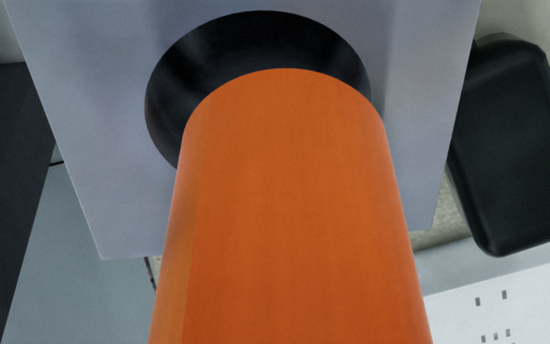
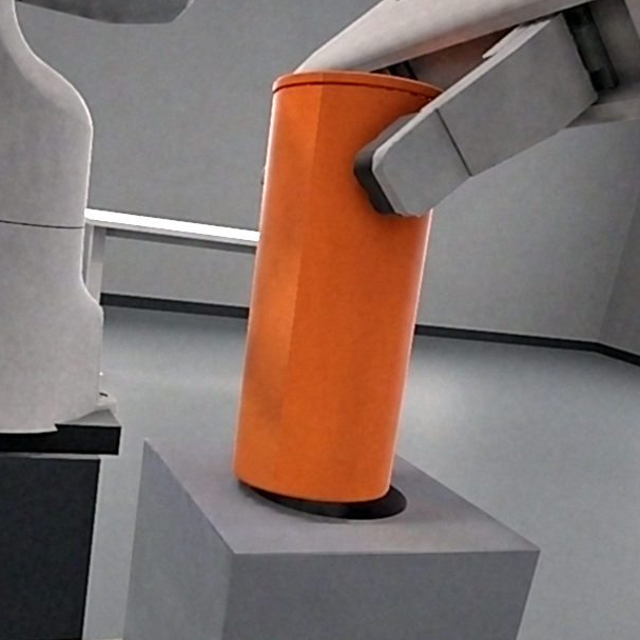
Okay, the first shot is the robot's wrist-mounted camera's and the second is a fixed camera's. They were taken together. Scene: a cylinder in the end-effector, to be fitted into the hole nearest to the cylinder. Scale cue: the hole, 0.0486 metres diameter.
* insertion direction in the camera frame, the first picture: [-0.10, -0.67, 0.73]
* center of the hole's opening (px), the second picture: (324, 488)

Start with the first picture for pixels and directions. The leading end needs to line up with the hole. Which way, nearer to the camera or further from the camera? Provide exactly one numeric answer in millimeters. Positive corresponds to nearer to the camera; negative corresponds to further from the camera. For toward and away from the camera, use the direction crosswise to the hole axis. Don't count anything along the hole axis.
8.4

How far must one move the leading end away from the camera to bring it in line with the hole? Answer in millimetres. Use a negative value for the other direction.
-8.4
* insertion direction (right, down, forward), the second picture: [-0.15, 0.94, 0.31]
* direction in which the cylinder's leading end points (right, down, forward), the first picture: [-0.01, -0.68, 0.73]
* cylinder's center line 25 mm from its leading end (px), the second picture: (321, 394)

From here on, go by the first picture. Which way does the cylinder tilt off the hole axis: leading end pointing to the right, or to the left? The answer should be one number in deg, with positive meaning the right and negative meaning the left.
5

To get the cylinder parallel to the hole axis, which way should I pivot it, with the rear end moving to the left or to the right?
right

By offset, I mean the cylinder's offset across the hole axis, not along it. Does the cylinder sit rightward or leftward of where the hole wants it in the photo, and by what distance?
Rightward, 4.1 mm
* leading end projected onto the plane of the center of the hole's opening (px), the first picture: (282, 139)
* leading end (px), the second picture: (309, 479)
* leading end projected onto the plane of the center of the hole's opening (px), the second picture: (306, 494)
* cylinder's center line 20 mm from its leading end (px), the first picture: (285, 219)
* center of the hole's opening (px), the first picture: (259, 113)
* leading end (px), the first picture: (284, 152)
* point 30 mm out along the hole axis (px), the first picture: (272, 212)
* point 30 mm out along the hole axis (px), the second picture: (343, 392)
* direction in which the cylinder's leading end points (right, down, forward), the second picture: [-0.11, 0.97, 0.23]
